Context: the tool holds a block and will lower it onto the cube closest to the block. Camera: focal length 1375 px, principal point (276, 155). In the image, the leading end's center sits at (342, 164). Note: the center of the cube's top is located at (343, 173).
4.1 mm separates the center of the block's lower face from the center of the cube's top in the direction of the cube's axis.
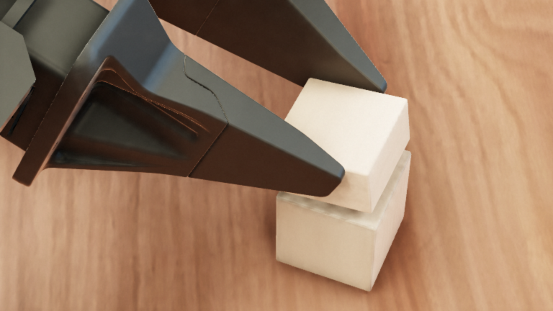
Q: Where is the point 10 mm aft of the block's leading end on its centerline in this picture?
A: (338, 138)
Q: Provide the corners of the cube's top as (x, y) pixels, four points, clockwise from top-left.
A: (313, 120), (412, 150), (376, 229), (273, 196)
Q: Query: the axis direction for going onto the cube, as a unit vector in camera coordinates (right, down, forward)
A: [0.01, 0.63, 0.78]
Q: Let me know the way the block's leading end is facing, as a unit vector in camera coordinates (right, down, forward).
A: [0.11, 0.69, 0.72]
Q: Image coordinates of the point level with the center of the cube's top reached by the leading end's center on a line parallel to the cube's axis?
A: (341, 173)
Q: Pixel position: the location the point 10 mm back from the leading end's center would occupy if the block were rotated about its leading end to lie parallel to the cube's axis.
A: (342, 140)
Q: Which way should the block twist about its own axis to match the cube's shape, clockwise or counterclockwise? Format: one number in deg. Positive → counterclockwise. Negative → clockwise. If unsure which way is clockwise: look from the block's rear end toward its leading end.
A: 1
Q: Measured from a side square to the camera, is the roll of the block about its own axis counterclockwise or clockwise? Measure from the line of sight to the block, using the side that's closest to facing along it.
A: Clockwise
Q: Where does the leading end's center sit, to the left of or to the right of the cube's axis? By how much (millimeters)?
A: Left, 0.6 mm
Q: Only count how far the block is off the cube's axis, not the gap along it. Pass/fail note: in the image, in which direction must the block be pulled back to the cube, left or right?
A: Right
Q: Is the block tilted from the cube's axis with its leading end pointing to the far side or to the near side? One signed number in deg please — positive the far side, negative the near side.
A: -4
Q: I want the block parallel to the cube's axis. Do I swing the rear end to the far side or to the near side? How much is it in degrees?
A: Near side, 4°
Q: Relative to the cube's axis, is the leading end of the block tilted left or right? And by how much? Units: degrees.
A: Right, 6°
